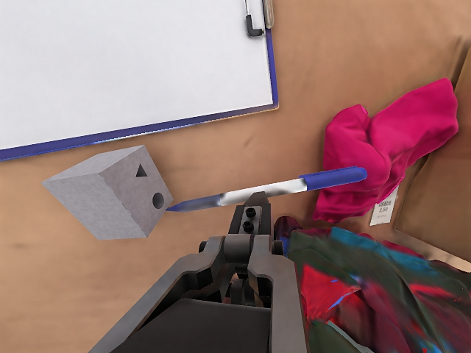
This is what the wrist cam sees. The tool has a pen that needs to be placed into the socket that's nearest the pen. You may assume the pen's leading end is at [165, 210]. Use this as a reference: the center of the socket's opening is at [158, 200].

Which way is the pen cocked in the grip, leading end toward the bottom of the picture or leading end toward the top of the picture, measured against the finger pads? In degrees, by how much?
0 degrees
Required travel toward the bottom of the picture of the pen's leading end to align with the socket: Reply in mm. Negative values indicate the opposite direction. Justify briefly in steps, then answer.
Leading end at [165, 210], socket at [158, 200]
Gap along the axis ≈ 8.4 mm
Pushed straight in, it lands at [157, 210]
Its miss has a component of 10.1 px toward the bottom of the picture
Scale that way ≈ 1.18 px/mm
Offset = 10.1 / 1.18 = 8.6 mm
=> -8.6
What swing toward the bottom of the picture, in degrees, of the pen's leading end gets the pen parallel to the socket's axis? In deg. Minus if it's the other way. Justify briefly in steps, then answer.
Leading end at [165, 210]
50 mm back along its center line: [224, 199]
If it were straight, that would be at [222, 204]
The difference has a component of 5.3 px toward the top of the picture
At about 1.28 px/mm, that's 5.3 / 1.28 = 4.1 mm
Its back end leans asin(4.1 / 50) = 5° that way, so its leading end points toward the bottom of the picture
=> -5
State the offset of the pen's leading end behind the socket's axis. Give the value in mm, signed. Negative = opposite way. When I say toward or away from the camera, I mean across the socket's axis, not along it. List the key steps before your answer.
Leading end at [165, 210], socket at [158, 200]
Gap along the axis ≈ 8.4 mm
Pushed straight in, it lands at [157, 210]
Its miss has a component of 1.5 px toward the viewer
Scale that way ≈ 0.82 px/mm
Offset = 1.5 / 0.82 = 1.8 mm
=> -1.8
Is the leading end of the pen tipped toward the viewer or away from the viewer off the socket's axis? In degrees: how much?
Toward, 7 degrees
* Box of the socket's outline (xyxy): [152, 192, 163, 208]
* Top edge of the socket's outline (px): [158, 192]
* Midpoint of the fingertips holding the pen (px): [260, 194]
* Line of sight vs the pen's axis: 61 degrees
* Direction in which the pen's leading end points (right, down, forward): [-0.98, 0.19, 0.08]
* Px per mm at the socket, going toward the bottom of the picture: 1.2
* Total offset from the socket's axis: 8.8 mm
